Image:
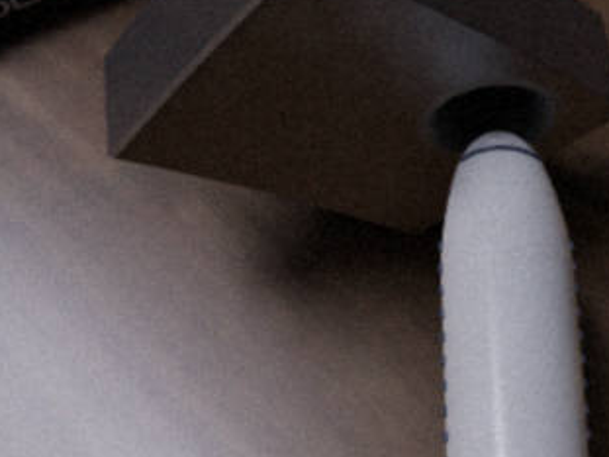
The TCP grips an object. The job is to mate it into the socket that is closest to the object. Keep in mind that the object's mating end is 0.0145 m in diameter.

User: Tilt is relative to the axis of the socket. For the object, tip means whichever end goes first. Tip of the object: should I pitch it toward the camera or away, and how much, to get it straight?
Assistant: Toward, 6°
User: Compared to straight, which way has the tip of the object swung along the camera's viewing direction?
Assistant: Away from the camera
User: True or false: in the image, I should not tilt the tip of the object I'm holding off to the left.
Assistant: False
